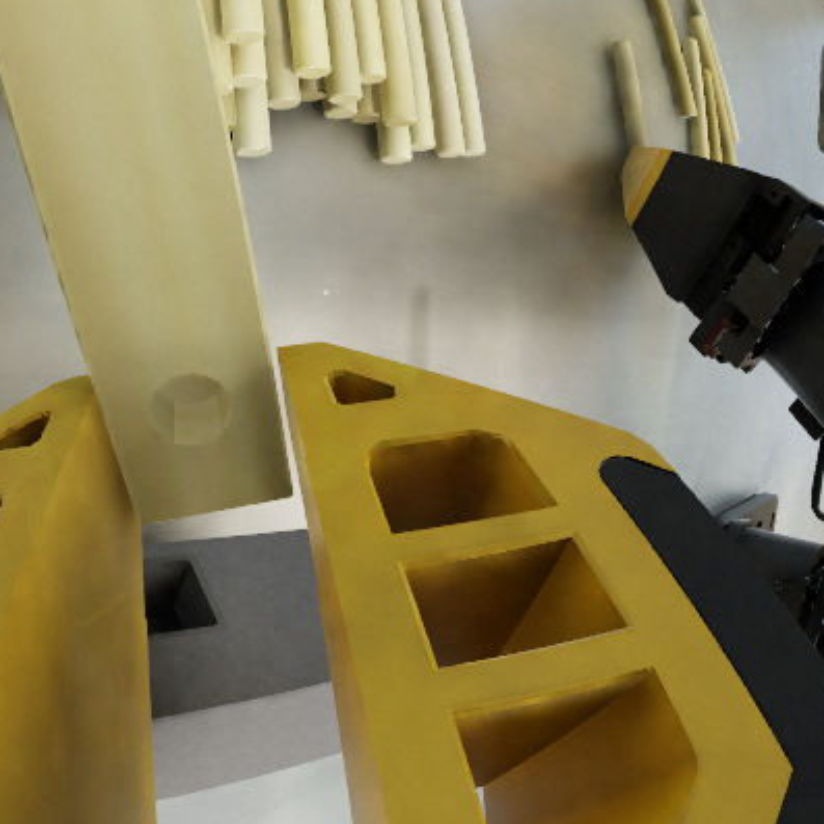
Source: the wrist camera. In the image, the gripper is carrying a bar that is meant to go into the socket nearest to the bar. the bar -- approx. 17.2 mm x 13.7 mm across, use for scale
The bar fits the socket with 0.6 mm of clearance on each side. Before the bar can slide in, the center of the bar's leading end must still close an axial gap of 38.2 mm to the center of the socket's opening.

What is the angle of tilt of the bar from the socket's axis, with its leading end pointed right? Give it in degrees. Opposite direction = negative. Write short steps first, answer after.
Leading end at (213, 475)
30 mm back along its center line: (152, 229)
If it were straight, that would be at (293, 236)
The difference has a component of 136.2 px left
At about 10.55 px/mm, that's 136.2 / 10.55 = 12.9 mm
Its back end leans asin(12.9 / 30) = 25° that way, so its leading end points right
Answer: 25

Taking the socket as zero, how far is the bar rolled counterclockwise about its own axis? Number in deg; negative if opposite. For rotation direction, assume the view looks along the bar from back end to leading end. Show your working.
Across its leading end, its midline runs from (141, 489) to (285, 461)
Matched to the socket, that would run from (144, 502) to (279, 449)
So it's rolled about 18° clockwise
Answer: -18

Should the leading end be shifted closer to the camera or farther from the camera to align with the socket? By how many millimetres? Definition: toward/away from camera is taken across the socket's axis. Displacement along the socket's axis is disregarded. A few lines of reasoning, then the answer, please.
Leading end at (213, 475), socket at (153, 596)
Gap along the axis ≈ 38.2 mm
Pushed straight in, it lands at (148, 659)
Its miss has a component of 61.2 px closer to the camera
Scale that way ≈ 4.8 px/mm
Offset = 61.2 / 4.8 = 12.8 mm
Answer: Farther, 12.8 mm

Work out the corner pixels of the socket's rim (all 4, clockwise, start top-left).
(89, 568), (189, 559), (218, 624), (112, 639)

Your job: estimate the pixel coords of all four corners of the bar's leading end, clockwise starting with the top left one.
(142, 455), (277, 429), (294, 499), (139, 527)

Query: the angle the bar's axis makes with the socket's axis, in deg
26°
